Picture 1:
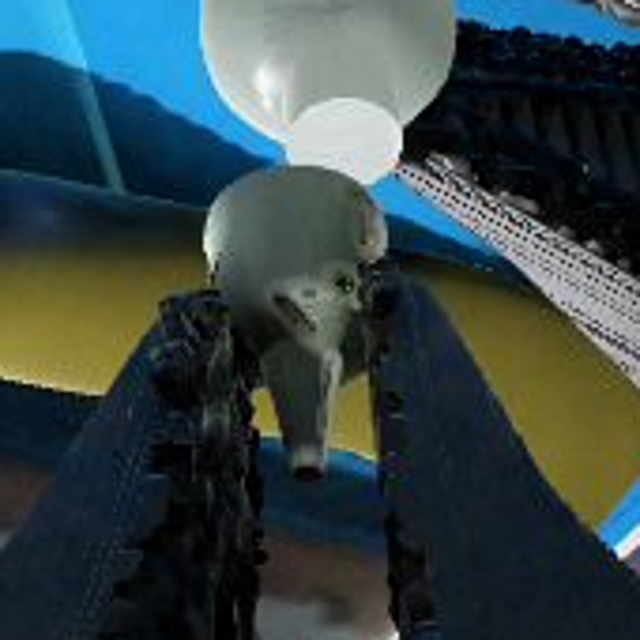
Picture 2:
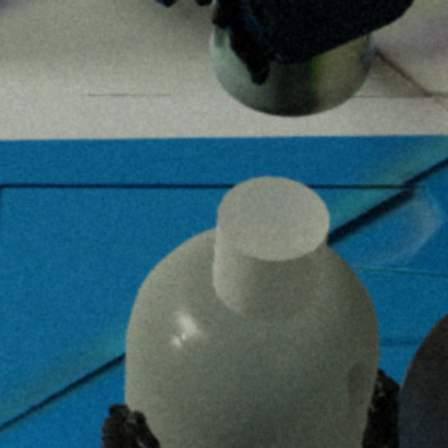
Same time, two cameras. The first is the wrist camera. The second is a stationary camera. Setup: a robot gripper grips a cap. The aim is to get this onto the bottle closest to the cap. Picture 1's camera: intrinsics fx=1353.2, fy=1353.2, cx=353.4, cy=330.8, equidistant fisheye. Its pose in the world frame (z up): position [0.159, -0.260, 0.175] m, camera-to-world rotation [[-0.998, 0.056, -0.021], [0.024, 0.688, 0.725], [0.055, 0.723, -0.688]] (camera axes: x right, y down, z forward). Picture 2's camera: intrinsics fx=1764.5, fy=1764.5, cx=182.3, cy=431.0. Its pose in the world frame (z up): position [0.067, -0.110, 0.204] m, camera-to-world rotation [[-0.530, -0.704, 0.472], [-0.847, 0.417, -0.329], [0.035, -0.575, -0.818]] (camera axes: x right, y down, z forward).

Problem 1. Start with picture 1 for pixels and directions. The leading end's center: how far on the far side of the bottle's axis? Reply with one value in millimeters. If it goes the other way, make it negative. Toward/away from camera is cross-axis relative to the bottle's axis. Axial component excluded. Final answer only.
-3.7

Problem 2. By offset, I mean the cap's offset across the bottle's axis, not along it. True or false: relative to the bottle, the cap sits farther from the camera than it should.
False

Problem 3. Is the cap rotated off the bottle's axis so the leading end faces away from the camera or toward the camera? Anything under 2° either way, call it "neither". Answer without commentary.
toward

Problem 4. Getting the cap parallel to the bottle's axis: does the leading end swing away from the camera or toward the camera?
away
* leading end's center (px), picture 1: [295, 229]
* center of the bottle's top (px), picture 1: [343, 145]
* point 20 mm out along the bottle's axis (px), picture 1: [356, 298]
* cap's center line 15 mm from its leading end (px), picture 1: [301, 374]
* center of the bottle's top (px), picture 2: [273, 217]
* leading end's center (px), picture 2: [291, 57]
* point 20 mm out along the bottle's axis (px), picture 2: [291, 62]
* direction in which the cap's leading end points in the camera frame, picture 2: [0.03, 0.54, 0.84]
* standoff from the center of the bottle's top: 15.2 mm
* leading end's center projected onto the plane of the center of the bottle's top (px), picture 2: [278, 173]
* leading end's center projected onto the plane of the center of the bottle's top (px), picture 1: [291, 116]
